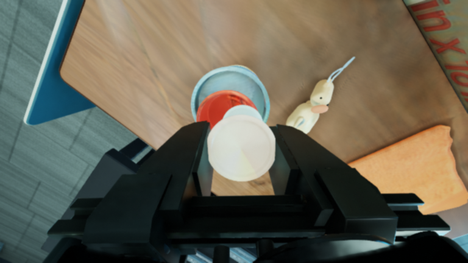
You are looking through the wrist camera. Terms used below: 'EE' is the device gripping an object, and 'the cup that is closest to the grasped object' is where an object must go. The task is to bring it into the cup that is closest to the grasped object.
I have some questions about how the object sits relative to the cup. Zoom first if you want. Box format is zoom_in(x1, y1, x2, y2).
zoom_in(150, 60, 310, 220)
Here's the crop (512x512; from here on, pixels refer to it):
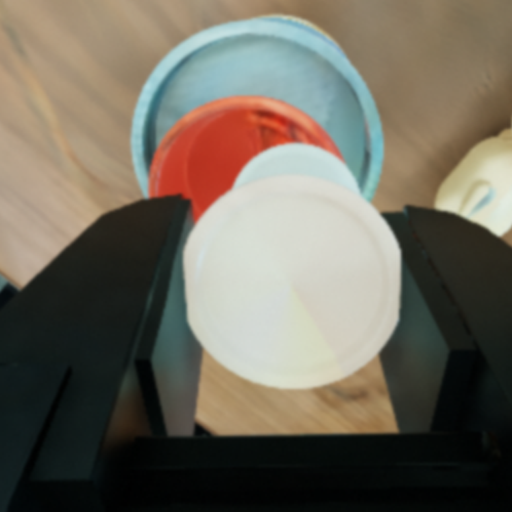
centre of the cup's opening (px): [247, 201]
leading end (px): [295, 209]
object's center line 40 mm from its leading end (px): [291, 266]
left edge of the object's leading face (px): [231, 196]
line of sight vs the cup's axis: 22 degrees
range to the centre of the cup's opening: 11.8 cm
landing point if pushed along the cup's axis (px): [295, 202]
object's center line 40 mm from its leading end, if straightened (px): [286, 309]
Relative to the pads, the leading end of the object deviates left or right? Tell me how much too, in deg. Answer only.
right, 3 degrees
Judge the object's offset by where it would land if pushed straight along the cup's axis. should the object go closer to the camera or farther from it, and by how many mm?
farther from the camera, 2.2 mm
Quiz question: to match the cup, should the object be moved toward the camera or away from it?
Away from it
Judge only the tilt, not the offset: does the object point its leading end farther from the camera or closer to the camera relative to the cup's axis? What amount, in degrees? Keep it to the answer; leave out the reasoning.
farther, 10 degrees
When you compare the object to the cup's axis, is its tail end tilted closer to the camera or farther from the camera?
closer
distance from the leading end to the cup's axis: 11.1 mm
